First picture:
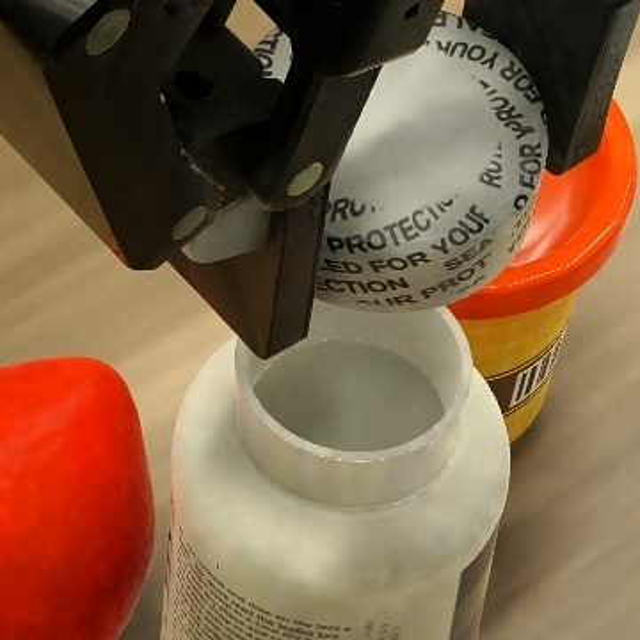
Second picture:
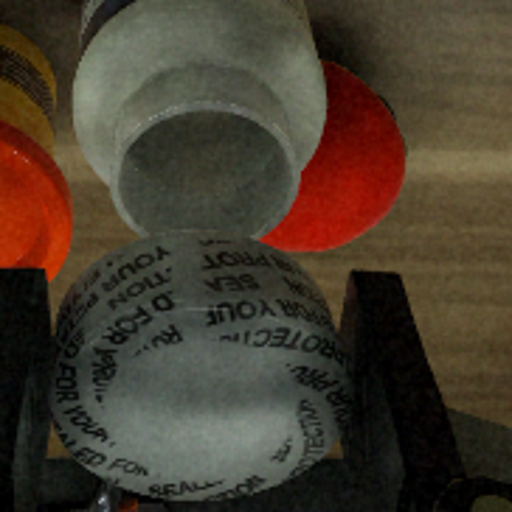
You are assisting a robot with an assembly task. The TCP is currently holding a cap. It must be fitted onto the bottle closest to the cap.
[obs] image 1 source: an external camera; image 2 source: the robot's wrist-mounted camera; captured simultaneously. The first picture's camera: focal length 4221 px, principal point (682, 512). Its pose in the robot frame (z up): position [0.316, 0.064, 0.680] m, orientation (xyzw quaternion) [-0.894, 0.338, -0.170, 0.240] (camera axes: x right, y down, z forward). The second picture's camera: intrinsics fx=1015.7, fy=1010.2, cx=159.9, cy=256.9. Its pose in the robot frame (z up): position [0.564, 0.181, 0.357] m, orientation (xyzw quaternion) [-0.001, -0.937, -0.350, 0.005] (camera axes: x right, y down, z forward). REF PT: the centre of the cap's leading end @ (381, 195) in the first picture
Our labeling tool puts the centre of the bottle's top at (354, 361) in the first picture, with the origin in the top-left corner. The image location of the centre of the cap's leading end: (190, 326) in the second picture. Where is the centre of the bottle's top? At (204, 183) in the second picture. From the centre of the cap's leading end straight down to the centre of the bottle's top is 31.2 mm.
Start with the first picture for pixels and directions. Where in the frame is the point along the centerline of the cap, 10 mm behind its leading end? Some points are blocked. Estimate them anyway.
(387, 148)

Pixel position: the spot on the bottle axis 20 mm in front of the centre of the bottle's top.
(366, 272)

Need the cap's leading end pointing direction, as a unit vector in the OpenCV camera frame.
[-0.14, 0.52, 0.84]

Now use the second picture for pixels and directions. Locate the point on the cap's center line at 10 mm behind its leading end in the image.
(194, 377)

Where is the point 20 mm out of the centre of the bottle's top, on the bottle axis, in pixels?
(210, 263)

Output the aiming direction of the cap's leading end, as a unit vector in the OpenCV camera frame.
[-0.03, -0.64, 0.76]

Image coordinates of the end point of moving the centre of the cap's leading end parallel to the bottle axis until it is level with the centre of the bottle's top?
(184, 194)

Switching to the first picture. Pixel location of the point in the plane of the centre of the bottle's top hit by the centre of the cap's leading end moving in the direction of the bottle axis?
(362, 338)

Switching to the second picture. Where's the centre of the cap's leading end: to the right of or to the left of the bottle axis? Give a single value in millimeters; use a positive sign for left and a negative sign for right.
3.5

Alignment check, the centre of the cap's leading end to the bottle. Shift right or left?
right

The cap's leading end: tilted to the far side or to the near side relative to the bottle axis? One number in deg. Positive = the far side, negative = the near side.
1

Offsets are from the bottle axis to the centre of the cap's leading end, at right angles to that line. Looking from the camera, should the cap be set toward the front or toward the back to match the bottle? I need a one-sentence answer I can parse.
It should be set toward the front.

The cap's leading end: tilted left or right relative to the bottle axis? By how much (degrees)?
1 deg left
